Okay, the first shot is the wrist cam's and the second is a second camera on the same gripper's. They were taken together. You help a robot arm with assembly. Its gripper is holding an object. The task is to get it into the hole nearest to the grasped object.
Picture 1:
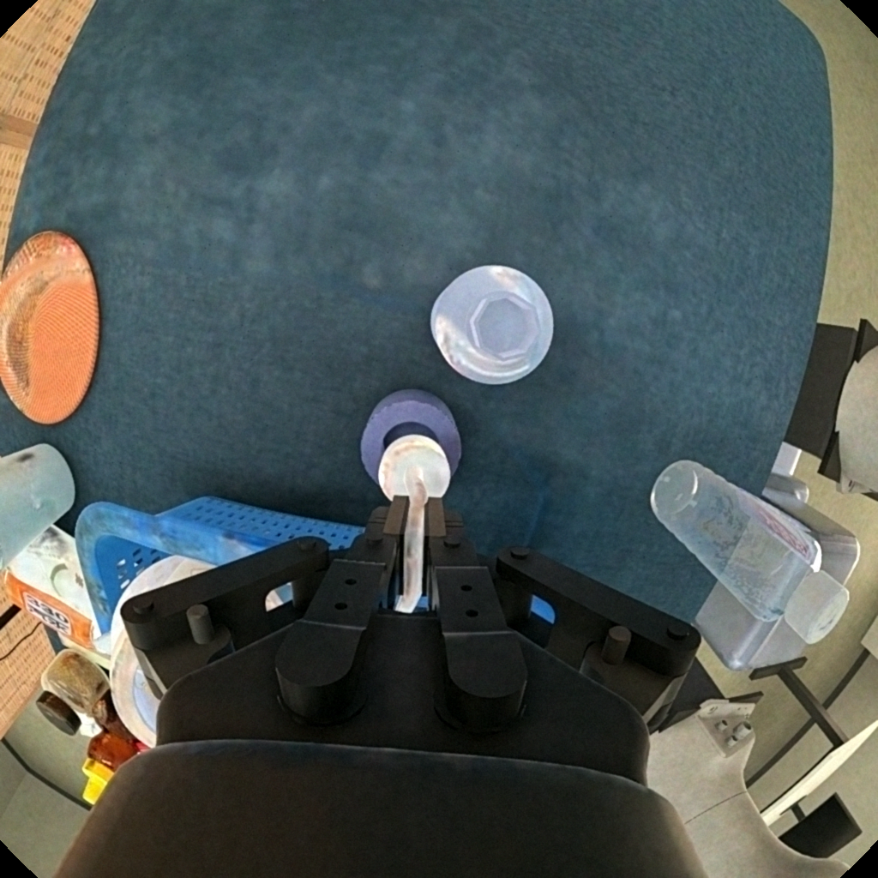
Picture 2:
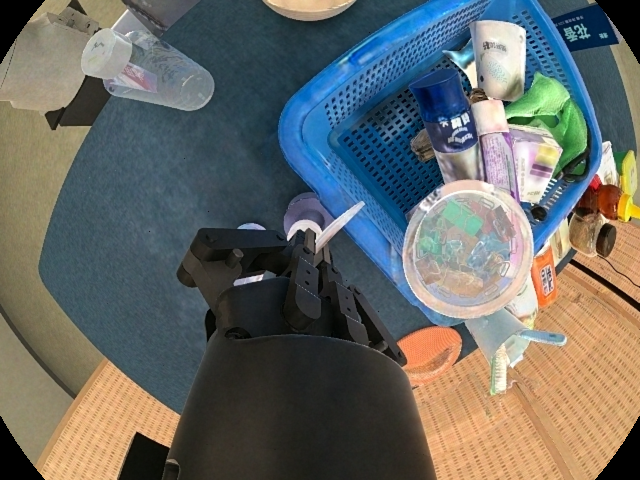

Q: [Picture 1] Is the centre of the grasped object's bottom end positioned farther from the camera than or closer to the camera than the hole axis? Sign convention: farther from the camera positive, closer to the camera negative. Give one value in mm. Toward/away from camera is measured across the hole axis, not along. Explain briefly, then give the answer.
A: Picture 1: leading end at [414, 466], hole at [410, 450]
Picture 2: leading end at [305, 234], hole at [309, 224]
Let g be the gap along the axis, d the offset away from picture 1's camera, and s the offset to the right in picture 1
s ≈ 2.1 mm
In picture 1 it looks 7.3 mm out along the axis: 0.32 g + 0.95 d - 0.01 s = 7.3
In picture 2 it looks 9.9 mm out along the axis: 0.28 g - 0.75 d - 0.59 s = 9.9
Solving: g = 31.8 mm, d = -3.0 mm
Answer: -3.0
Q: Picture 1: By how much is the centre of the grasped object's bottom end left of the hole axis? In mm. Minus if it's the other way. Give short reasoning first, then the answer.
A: Leading end at [414, 466], hole at [410, 450]
Gap along the axis ≈ 31.7 mm
Pushed straight in, it lands at [414, 445]
Its miss has a component of 3.9 px right
Scale that way ≈ 1.84 px/mm
Offset = 3.9 / 1.84 = 2.1 mm
Answer: -2.1
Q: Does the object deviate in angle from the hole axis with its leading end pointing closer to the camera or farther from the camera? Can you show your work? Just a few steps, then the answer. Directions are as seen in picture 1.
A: Leading end at [414, 466]
50 mm back along its center line: [414, 504]
If it were straight, that would be at [413, 516]
The difference has a component of 12.0 px closer to the camera
At about 2.5 px/mm, that's 12.0 / 2.5 = 4.8 mm
Its back end leans asin(4.8 / 50) = 6° that way, so its leading end points farther from the camera
Answer: Farther
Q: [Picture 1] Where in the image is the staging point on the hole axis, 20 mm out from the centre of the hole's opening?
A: [410, 463]
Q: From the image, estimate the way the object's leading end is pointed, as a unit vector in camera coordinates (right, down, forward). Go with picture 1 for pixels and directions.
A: [-0.06, -0.20, 0.98]
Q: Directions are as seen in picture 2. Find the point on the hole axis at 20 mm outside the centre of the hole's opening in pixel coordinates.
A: [309, 229]
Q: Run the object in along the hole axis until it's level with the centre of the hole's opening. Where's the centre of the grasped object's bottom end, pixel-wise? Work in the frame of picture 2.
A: [306, 224]
